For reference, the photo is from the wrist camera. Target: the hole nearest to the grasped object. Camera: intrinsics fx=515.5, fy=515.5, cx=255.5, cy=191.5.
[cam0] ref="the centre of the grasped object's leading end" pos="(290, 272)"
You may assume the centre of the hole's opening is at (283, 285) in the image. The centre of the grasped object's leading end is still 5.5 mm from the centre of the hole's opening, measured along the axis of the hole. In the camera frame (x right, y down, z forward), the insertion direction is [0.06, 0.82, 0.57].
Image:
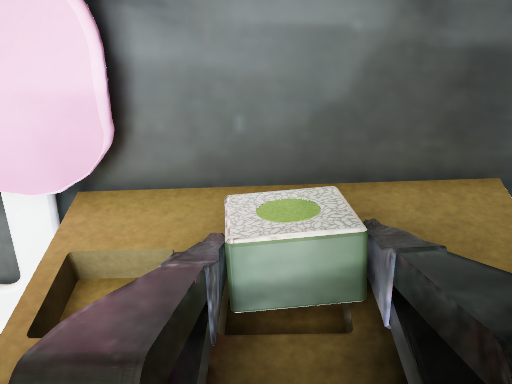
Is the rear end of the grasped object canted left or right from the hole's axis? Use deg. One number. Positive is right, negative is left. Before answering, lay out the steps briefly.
Leading end at (290, 272)
20 mm back along its center line: (288, 213)
If it were straight, that would be at (289, 221)
The difference has a component of 0.1 px left
At about 3.49 px/mm, that's 0.1 / 3.49 = 0.0 mm
Its rear end leans asin(0.0 / 20) = 0° that way
Final answer: 0
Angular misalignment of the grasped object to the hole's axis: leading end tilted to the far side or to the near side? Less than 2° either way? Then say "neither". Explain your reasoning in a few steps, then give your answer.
Leading end at (290, 272)
20 mm back along its center line: (288, 213)
If it were straight, that would be at (289, 221)
The difference has a component of 8.6 px to the far side
At about 2.14 px/mm, that's 8.6 / 2.14 = 4.0 mm
Its rear end leans asin(4.0 / 20) = 12° that way, so its leading end points to the near side
Final answer: Near side
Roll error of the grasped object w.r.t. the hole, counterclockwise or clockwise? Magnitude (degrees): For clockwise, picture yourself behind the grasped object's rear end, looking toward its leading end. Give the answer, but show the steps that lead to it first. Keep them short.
Across its leading end, its midline runs from (229, 278) to (351, 267)
Matched to the hole, that would run from (229, 274) to (352, 271)
So it's rolled about 7° counterclockwise
Final answer: 7° counterclockwise
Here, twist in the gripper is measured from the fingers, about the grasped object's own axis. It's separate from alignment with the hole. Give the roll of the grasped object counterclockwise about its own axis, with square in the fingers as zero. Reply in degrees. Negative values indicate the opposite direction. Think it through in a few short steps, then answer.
Across its leading end, its midline runs from (229, 278) to (351, 267)
Square in the fingers, that would run from (229, 275) to (352, 270)
So it's rolled about 5° counterclockwise
Final answer: 5
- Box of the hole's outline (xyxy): [216, 244, 353, 335]
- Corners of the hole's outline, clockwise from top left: (226, 247), (339, 244), (353, 333), (216, 335)
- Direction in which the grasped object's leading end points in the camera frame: [0.05, 0.92, 0.39]
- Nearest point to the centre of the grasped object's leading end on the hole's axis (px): (282, 273)
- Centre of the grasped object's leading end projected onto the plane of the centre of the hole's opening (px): (291, 285)
